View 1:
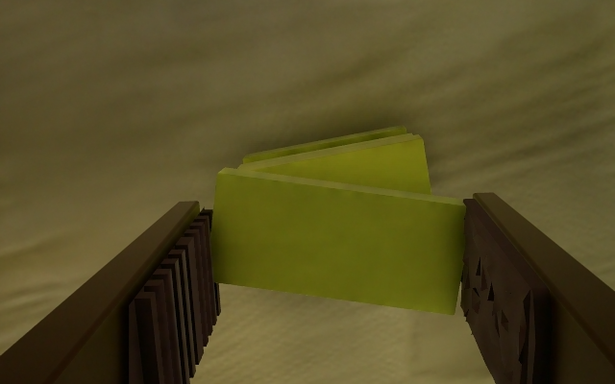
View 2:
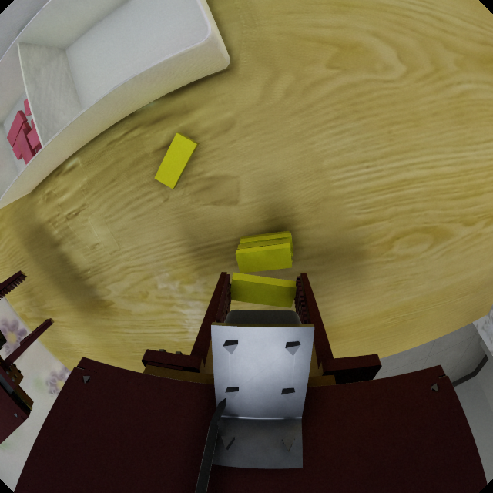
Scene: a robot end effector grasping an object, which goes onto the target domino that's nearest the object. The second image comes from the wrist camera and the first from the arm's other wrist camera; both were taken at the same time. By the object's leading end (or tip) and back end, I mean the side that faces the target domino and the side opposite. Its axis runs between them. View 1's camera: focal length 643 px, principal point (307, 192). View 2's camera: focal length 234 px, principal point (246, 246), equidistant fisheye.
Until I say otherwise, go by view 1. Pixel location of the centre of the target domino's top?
(335, 196)
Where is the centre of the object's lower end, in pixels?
(337, 235)
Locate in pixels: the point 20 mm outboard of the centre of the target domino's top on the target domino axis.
(335, 218)
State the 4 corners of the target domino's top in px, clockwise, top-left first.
(233, 172), (423, 137), (437, 220), (252, 253)
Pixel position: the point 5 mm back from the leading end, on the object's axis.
(337, 241)
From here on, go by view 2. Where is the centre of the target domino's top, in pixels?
(264, 261)
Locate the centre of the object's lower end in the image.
(263, 287)
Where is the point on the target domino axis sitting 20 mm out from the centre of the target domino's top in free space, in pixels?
(263, 275)
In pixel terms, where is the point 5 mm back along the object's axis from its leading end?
(263, 292)
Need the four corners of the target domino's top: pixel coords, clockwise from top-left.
(234, 253), (290, 247), (292, 267), (239, 273)
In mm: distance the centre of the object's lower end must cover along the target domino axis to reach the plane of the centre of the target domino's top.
33.7 mm
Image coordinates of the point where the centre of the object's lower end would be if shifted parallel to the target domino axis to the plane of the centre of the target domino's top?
(264, 261)
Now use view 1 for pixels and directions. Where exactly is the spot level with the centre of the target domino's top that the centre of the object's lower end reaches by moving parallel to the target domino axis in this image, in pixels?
(336, 194)
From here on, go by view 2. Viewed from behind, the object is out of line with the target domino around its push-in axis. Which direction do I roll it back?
Counterclockwise
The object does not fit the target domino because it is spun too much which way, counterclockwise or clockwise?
clockwise
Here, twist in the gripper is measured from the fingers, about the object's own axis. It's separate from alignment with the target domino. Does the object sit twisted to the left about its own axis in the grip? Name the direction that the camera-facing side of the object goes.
No
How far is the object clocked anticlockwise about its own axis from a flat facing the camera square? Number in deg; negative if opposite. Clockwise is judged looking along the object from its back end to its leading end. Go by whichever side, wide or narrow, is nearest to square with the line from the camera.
-9.3
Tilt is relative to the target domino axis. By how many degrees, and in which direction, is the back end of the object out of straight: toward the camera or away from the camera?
2.3°, away from the camera
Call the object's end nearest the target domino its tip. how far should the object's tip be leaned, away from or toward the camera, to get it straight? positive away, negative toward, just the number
+2.3°
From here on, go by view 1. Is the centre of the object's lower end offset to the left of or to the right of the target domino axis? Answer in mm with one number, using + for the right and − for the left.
0.2
